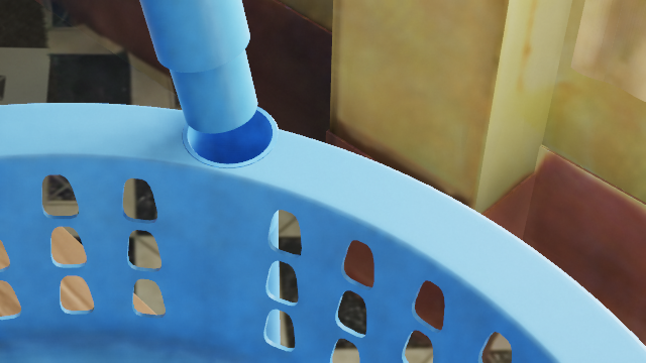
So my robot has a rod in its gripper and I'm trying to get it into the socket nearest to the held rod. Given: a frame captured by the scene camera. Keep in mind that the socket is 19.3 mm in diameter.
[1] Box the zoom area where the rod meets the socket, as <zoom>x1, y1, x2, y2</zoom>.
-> <zoom>100, 0, 340, 240</zoom>
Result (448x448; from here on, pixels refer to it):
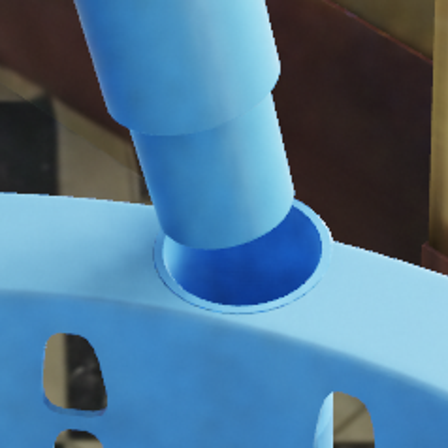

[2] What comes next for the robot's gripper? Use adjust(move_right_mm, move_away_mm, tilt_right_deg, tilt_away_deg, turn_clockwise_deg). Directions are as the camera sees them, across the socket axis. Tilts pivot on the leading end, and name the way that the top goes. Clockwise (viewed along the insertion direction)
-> adjust(1.6, -1.6, 10, -10, 0)

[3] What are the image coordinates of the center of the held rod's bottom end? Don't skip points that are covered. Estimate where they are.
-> (227, 209)

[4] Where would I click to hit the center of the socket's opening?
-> (242, 248)

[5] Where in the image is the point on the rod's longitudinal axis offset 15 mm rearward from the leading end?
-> (199, 108)

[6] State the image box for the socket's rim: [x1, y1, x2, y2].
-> [165, 195, 319, 304]

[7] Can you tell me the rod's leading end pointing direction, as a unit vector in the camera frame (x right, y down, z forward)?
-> [0.17, 0.77, 0.61]

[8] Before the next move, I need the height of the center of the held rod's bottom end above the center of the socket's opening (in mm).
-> 5.4

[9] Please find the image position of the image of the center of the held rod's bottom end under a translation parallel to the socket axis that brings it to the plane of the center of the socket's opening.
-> (229, 240)
